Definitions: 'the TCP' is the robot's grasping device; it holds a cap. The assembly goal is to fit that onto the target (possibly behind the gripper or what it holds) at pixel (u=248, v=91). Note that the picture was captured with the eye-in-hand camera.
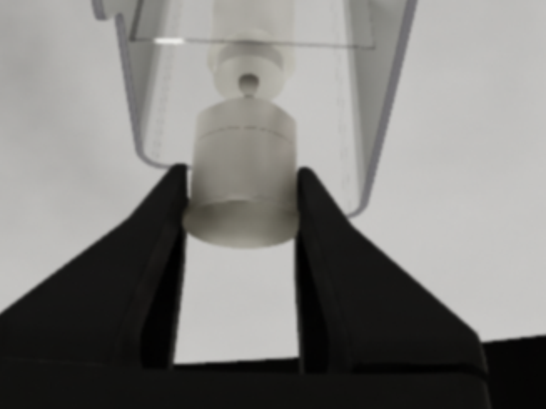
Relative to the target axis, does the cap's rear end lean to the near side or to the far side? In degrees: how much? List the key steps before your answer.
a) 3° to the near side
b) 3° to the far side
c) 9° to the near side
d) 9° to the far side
Leading end at (245, 125)
20 mm back along its center line: (243, 201)
If it were straight, that would be at (242, 193)
The difference has a component of 8.6 px to the far side
At about 2.59 px/mm, that's 8.6 / 2.59 = 3.3 mm
Its rear end leans asin(3.3 / 20) = 9° that way, so its leading end points to the near side
Answer: d
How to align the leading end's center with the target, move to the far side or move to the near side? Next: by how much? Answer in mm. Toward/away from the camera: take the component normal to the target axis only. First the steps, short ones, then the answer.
Leading end at (245, 125), target at (248, 91)
Gap along the axis ≈ 19.2 mm
Pushed straight on, it lands at (248, 68)
Its miss has a component of 23.1 px to the near side
Scale that way ≈ 2.69 px/mm
Offset = 23.1 / 2.69 = 8.6 mm
Answer: 8.6 mm to the far side
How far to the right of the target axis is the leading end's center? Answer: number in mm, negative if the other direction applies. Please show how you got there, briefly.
Leading end at (245, 125), target at (248, 91)
Gap along the axis ≈ 19.2 mm
Pushed straight on, it lands at (248, 68)
Its miss has a component of 1.2 px left
Scale that way ≈ 3.86 px/mm
Offset = 1.2 / 3.86 = 0.3 mm
Answer: -0.3
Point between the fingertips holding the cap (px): (242, 185)
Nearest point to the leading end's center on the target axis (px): (246, 148)
